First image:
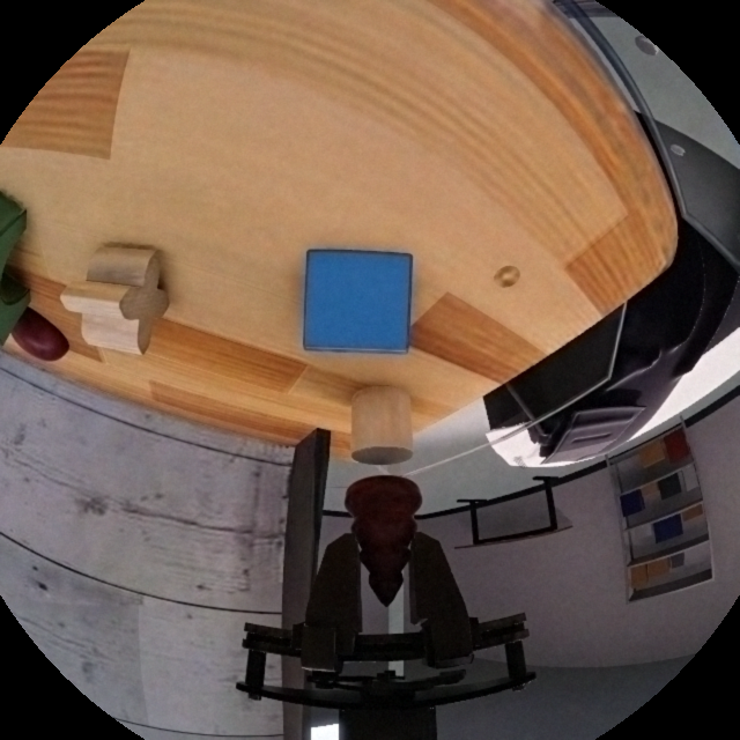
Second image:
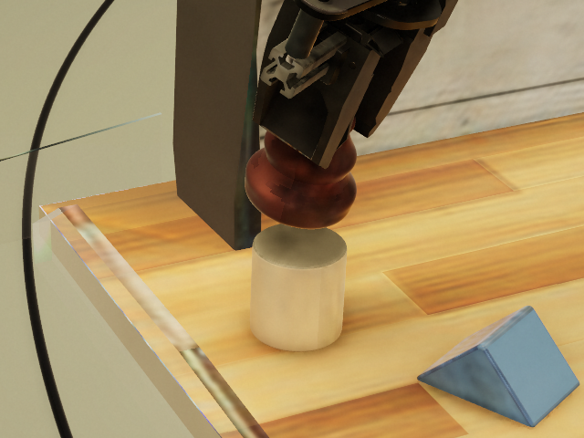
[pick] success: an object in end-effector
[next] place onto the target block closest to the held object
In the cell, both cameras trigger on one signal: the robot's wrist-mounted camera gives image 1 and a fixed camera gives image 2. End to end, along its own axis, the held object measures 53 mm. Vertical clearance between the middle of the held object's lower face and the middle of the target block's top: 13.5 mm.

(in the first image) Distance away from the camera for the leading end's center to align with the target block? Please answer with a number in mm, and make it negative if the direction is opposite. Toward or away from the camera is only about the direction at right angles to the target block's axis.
-2

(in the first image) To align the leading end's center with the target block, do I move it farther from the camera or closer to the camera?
closer

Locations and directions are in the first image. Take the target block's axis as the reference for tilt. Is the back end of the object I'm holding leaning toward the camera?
Yes.

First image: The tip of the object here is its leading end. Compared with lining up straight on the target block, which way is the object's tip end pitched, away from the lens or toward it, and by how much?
Away from the lens, 12.8°

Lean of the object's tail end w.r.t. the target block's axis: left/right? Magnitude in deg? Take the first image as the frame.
0.7° right
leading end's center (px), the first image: (382, 487)
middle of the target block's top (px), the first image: (382, 457)
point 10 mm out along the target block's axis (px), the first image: (382, 478)
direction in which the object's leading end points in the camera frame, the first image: [-0.01, -0.69, 0.73]
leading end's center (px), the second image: (295, 202)
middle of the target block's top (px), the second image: (299, 243)
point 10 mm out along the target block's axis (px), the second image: (301, 214)
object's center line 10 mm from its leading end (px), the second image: (302, 174)
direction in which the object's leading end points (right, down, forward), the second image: [-0.23, 0.79, 0.57]
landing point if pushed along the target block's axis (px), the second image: (293, 241)
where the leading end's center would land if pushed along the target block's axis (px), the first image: (382, 458)

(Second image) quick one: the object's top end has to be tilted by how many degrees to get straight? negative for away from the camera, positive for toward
-6.7°

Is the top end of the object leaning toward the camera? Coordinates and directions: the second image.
Yes

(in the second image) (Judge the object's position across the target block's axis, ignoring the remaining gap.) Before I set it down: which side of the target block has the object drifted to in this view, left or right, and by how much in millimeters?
Left, 2 millimeters
